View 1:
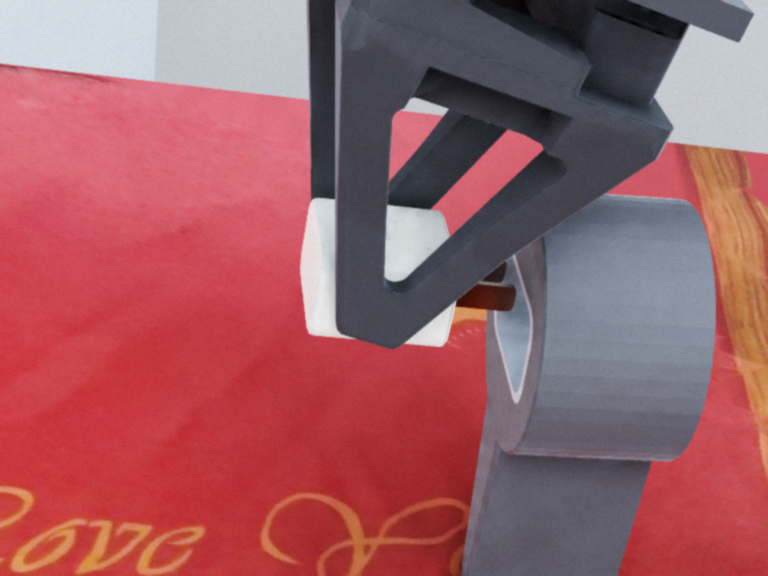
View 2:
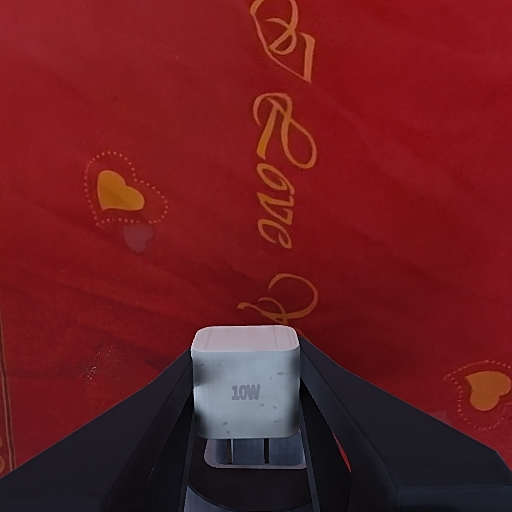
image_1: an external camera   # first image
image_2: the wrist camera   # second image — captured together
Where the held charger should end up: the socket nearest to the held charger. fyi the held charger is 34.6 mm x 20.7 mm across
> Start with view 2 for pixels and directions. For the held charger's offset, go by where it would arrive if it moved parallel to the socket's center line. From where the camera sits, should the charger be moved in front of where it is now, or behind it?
behind
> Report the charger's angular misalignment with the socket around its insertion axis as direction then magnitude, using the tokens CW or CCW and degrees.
CCW 2
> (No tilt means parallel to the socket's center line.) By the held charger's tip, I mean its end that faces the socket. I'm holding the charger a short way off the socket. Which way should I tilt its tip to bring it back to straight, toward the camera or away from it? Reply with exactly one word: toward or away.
toward
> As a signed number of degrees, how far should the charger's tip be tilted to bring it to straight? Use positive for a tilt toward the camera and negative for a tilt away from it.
+3°
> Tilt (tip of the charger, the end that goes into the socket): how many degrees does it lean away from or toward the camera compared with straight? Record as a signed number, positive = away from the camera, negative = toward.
3°
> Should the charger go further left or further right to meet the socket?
right
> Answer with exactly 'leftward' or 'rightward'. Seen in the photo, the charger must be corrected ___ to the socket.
rightward
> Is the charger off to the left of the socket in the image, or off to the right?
It's off to the left.
